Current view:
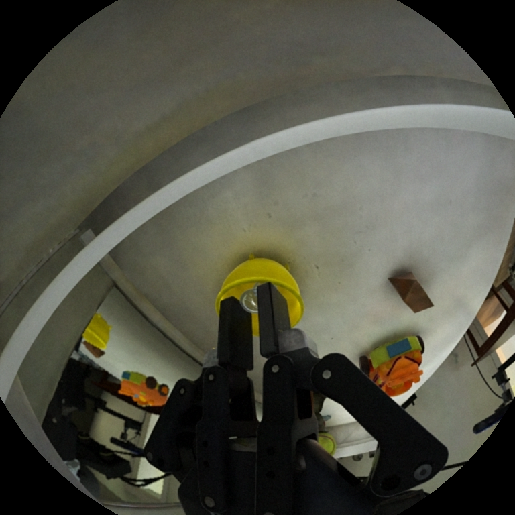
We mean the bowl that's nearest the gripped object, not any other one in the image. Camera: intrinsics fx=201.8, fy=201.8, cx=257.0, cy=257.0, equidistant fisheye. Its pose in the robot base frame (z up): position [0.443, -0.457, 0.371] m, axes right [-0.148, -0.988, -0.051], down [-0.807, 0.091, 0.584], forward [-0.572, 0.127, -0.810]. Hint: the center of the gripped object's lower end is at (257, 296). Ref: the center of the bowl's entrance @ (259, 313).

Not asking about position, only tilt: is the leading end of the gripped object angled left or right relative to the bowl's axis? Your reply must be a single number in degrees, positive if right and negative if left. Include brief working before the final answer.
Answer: Leading end at (257, 296)
10 mm back along its center line: (257, 311)
If it were straight, that would be at (256, 309)
The difference has a component of 1.3 px right
At about 1.84 px/mm, that's 1.3 / 1.84 = 0.7 mm
Its rear end leans asin(0.7 / 10) = 4° that way, so its leading end points left
Final answer: -4

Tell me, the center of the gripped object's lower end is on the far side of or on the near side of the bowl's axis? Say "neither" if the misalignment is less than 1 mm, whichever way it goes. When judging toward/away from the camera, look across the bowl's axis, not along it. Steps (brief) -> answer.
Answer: Leading end at (257, 296), bowl at (259, 313)
Gap along the axis ≈ 3.4 mm
Pushed straight in, it lands at (257, 292)
Its miss has a component of 20.7 px to the near side
Scale that way ≈ 1.05 px/mm
Offset = 20.7 / 1.05 = 19.7 mm
Final answer: near side

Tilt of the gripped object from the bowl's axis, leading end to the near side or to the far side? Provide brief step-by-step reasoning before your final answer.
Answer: Leading end at (257, 296)
10 mm back along its center line: (257, 311)
If it were straight, that would be at (256, 309)
The difference has a component of 1.3 px to the far side
At about 1.15 px/mm, that's 1.3 / 1.15 = 1.1 mm
Its rear end leans asin(1.1 / 10) = 6° that way, so its leading end points to the near side
Final answer: near side

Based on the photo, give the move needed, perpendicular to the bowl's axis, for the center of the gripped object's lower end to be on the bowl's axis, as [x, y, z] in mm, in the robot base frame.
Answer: [-19.7, 1.8, 0.0]

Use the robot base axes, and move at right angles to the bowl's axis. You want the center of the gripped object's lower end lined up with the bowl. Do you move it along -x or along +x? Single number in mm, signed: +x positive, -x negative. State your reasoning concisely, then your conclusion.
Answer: Move right ≈ 1.9 mm, along [-0.18, -0.98, 0.00]
Move to the far side ≈ 19.7 mm, along [-0.98, 0.18, 0.00]
x: 1.9 × -0.18 + 19.7 × -0.98 = -19.6 mm
Final answer: -19.6

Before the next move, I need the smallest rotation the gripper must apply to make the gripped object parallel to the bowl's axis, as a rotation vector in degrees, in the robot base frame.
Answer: [-3, 7, 0]

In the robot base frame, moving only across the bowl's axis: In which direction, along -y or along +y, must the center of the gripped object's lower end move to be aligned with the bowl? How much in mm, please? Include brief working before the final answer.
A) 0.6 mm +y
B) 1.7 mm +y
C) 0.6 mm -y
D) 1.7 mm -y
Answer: Move right ≈ 1.9 mm, along [-0.18, -0.98, 0.00]
Move to the far side ≈ 19.7 mm, along [-0.98, 0.18, 0.00]
y: 1.9 × -0.98 + 19.7 × 0.18 = 1.7 mm
Final answer: B
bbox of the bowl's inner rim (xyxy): [218, 283, 300, 335]
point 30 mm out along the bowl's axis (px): (257, 353)
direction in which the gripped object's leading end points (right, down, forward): [-0.02, -0.67, 0.74]
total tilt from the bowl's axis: 8°
